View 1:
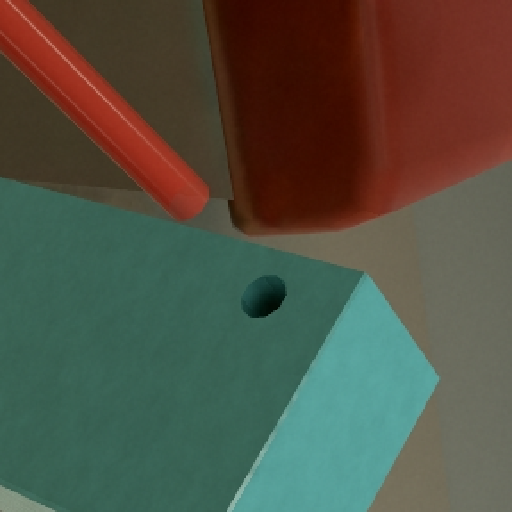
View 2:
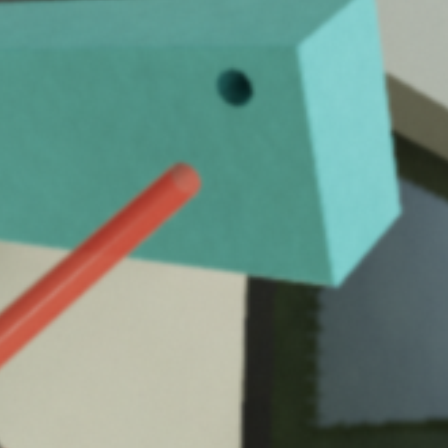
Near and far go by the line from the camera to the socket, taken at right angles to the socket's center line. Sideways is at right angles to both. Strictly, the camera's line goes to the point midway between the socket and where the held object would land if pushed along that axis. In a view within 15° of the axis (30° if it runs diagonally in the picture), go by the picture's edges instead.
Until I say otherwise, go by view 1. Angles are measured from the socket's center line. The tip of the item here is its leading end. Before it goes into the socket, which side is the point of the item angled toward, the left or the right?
It's angled toward the right.

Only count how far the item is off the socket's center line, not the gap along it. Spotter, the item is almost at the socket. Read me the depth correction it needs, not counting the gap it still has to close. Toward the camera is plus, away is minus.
-6.8 mm

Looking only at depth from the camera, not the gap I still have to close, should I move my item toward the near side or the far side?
Toward the far side.

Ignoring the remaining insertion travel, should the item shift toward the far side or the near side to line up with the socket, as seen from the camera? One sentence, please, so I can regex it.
It should shift toward the far side.
